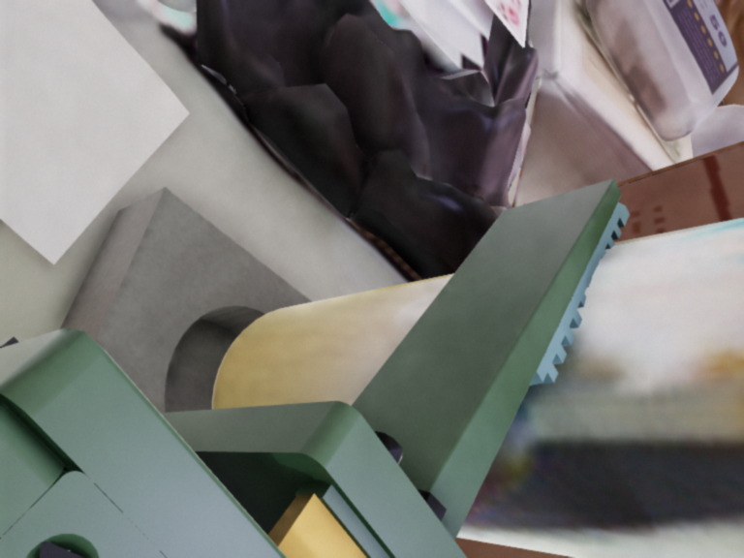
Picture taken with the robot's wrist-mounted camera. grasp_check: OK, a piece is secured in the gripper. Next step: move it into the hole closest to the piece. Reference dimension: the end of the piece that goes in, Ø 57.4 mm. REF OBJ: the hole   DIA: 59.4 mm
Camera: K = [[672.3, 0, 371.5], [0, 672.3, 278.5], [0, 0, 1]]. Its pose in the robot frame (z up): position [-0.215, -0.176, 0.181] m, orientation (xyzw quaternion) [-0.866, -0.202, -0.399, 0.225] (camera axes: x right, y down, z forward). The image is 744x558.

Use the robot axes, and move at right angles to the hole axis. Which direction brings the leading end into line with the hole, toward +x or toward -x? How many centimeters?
0.6 cm -x
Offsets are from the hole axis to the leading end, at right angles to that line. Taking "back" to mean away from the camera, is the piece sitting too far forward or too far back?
too far back
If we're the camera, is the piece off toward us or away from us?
away from us
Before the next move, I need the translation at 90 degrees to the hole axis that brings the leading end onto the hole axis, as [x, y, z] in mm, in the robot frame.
[-5.5, 0.2, 0.0]
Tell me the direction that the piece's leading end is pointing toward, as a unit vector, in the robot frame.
[0.09, 0.17, -0.98]
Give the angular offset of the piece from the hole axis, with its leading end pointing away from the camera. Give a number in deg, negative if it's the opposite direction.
9
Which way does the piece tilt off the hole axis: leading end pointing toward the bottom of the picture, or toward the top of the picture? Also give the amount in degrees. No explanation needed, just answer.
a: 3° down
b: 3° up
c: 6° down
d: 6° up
d
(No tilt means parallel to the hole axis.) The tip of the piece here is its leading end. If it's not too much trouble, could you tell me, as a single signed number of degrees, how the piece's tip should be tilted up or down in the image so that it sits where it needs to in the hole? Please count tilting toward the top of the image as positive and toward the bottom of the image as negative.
-6°
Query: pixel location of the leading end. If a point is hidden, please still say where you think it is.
(292, 404)
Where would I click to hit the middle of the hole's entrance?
(248, 401)
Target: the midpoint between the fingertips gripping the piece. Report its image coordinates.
(625, 334)
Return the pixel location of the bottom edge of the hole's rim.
(262, 502)
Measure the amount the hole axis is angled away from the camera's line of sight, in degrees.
42
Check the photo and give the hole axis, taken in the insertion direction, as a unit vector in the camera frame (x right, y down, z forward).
[-0.78, 0.23, 0.58]
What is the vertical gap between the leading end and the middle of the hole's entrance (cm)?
1.4
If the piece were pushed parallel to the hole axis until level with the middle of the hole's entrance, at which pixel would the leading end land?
(261, 409)
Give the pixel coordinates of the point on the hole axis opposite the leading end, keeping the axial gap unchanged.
(280, 395)
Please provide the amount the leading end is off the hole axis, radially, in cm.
0.6
